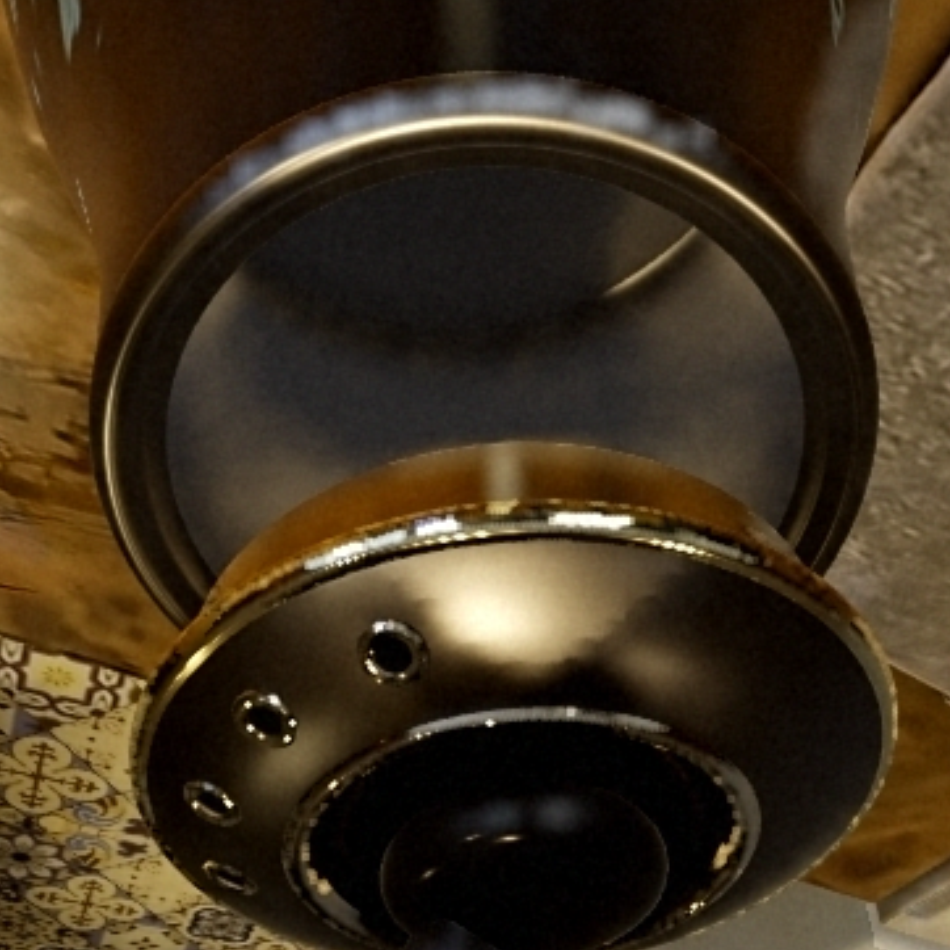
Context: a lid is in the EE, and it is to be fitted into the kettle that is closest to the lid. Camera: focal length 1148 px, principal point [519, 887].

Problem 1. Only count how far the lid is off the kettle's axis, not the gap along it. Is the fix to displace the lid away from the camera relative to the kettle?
No
